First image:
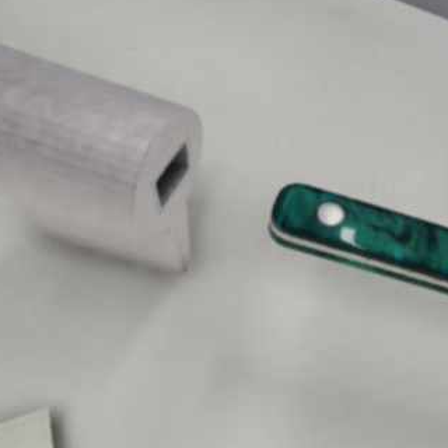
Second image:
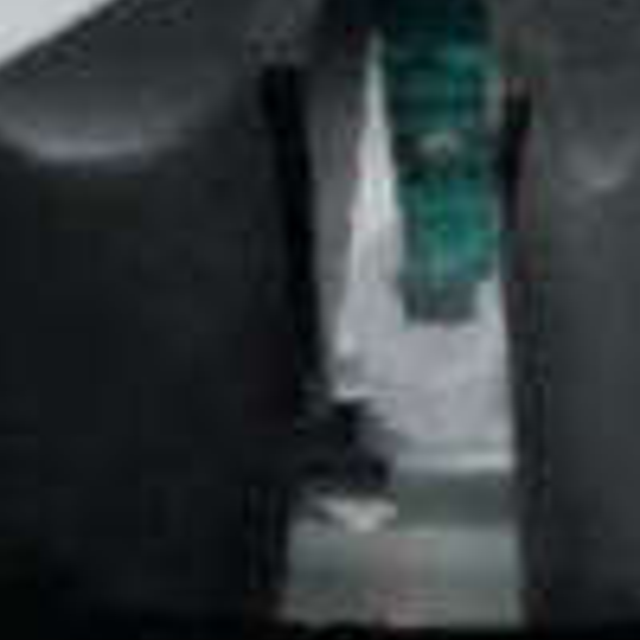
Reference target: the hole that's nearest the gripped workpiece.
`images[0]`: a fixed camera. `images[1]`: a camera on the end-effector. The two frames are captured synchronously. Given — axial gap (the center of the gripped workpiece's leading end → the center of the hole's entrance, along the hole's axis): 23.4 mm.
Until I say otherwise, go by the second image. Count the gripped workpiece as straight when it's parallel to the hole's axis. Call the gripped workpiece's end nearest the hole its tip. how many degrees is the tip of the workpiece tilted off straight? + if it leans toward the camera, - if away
-2°
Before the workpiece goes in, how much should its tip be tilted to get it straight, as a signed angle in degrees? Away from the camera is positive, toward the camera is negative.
-2°
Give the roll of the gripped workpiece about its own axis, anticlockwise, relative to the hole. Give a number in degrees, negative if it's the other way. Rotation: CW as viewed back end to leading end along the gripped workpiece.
1
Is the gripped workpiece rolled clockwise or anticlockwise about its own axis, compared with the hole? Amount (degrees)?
anticlockwise, 1°
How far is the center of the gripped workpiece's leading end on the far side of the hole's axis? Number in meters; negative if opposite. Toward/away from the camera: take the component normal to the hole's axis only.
-0.0040
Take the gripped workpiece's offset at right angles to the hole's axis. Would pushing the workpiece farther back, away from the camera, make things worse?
No
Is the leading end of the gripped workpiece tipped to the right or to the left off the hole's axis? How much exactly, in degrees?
left, 1°
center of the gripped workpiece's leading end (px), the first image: (272, 208)
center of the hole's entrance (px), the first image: (173, 174)
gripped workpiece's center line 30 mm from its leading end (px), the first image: (406, 249)
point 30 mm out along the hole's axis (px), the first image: (302, 216)
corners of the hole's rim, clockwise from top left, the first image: (186, 140), (188, 168), (161, 209), (155, 182)
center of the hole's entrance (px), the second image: (434, 294)
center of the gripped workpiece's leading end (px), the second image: (449, 264)
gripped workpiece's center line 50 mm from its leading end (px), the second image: (439, 135)
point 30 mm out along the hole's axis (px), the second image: (424, 227)
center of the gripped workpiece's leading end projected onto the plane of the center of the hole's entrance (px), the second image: (455, 314)
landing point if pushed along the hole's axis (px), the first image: (164, 174)
